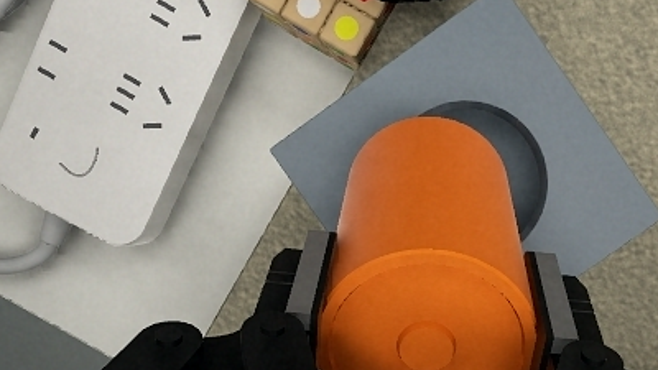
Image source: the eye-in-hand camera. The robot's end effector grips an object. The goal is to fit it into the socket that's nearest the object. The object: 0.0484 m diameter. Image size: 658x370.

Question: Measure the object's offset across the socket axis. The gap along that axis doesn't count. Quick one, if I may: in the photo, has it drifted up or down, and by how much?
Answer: Down, 3.1 mm

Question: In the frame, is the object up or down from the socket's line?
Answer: It's down from the line in the frame.

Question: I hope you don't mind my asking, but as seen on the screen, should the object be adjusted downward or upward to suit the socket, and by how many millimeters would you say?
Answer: Upward, 3.1 mm

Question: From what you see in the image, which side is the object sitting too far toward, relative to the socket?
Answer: The left

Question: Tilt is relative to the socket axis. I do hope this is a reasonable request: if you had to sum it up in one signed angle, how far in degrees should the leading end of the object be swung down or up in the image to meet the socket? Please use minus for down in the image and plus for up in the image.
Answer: -25°
